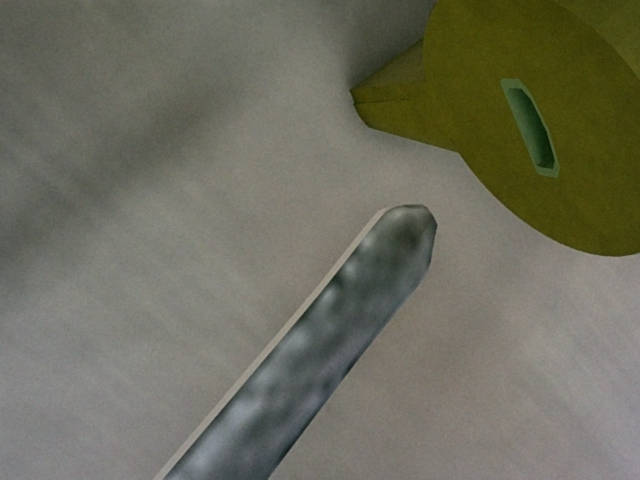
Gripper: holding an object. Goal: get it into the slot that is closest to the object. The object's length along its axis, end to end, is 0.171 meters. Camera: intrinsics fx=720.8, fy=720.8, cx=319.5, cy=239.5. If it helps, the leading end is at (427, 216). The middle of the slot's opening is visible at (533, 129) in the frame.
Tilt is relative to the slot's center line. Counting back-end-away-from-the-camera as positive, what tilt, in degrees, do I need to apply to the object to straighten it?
11.9 degrees
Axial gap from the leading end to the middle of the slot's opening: 18.7 mm
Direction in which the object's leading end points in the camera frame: [0.59, -0.67, 0.45]
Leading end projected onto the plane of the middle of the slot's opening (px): (542, 124)
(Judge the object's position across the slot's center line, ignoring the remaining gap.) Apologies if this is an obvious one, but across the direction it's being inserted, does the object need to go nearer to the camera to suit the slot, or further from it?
further
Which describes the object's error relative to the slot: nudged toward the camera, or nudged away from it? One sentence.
It's nudged toward the camera.
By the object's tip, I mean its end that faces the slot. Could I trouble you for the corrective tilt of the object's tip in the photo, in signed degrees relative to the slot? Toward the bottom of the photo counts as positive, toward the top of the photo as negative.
+10.7°
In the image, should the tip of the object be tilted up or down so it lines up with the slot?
down
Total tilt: 15.9°
